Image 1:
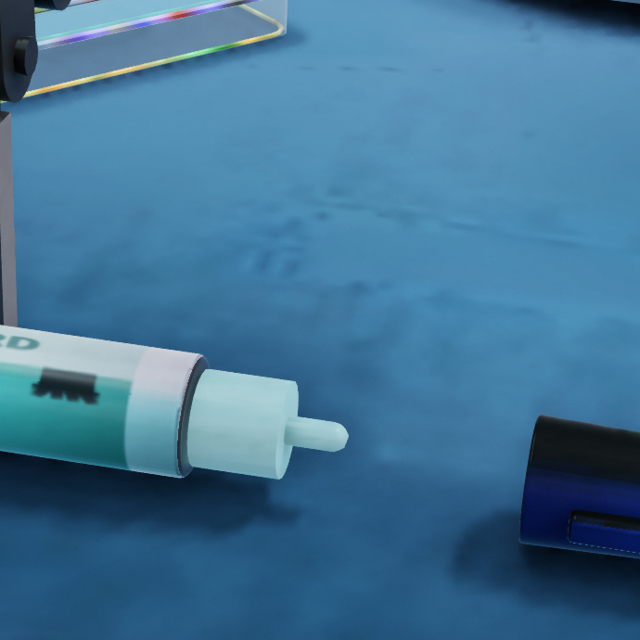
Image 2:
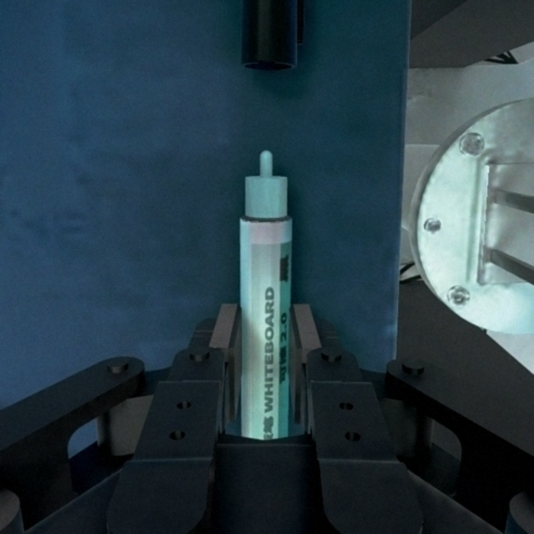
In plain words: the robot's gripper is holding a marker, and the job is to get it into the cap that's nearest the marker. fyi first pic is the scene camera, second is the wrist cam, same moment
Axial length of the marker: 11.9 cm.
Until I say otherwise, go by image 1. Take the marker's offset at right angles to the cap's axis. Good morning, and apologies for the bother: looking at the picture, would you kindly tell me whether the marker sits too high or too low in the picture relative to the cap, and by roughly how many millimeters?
Too high, by 1.5 mm
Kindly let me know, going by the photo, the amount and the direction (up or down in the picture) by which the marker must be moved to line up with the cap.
Down, 1.5 mm
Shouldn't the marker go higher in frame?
No
